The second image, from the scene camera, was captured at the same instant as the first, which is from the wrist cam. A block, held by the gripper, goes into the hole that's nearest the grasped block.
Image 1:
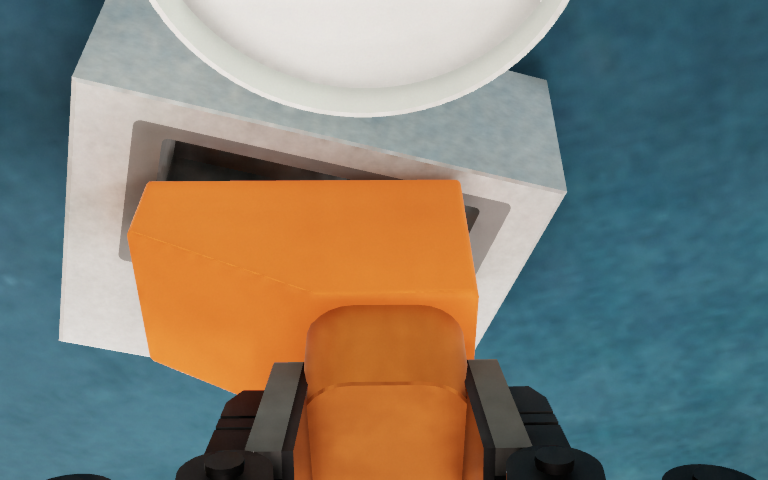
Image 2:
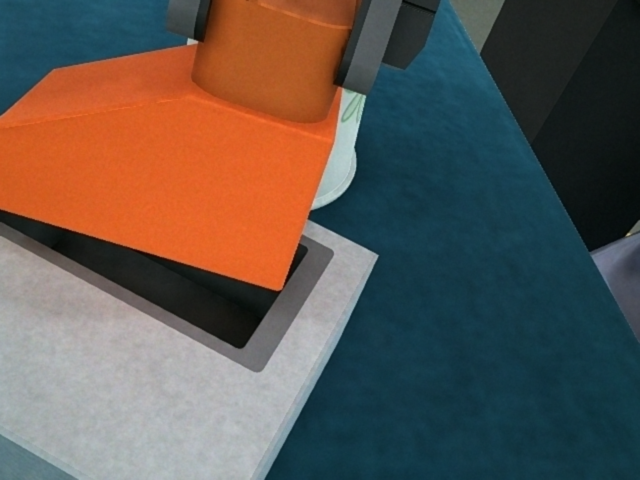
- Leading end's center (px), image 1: [307, 245]
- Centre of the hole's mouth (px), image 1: [308, 232]
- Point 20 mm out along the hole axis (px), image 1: [301, 302]
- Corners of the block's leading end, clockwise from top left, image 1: [145, 180], [461, 178], [453, 303], [166, 305]
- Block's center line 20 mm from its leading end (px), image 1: [301, 303]
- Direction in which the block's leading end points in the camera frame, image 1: [-0.01, -0.56, 0.83]
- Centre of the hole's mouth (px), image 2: [152, 229]
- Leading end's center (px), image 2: [157, 210]
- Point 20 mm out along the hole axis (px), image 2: [159, 166]
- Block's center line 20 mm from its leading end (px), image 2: [172, 135]
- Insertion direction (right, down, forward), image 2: [-0.24, 0.66, 0.71]
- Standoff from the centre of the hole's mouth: 5 mm
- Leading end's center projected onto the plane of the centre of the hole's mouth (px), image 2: [155, 225]
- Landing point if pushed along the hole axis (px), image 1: [309, 227]

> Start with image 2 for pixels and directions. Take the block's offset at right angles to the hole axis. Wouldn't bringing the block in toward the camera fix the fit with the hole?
Yes

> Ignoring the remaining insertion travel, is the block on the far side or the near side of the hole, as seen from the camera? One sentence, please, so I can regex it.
It is on the far side.

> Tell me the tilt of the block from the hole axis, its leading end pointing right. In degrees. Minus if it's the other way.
-4

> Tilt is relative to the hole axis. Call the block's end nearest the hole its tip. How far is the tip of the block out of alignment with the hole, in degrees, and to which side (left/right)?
4 degrees, left

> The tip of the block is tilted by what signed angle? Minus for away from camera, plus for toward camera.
+10°

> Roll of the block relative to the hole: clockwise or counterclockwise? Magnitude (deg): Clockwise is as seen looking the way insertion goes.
16° counterclockwise

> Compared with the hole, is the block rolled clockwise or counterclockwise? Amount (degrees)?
16° counterclockwise
